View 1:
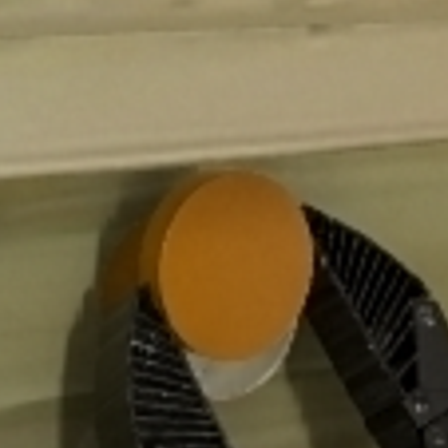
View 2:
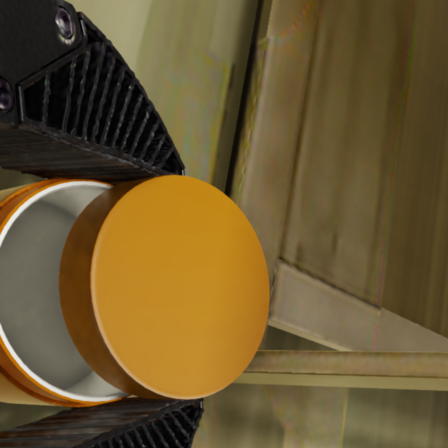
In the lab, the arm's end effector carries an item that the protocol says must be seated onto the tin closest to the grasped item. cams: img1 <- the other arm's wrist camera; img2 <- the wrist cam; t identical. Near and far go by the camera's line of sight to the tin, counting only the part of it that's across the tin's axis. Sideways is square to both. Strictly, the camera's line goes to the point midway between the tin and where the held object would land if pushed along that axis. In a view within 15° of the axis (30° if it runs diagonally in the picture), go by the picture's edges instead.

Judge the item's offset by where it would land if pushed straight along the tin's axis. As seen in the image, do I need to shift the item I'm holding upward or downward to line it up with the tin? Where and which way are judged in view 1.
downward
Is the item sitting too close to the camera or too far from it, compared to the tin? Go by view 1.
Too close
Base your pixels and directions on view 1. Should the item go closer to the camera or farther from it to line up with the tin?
Farther
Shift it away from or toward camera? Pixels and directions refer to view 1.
Away
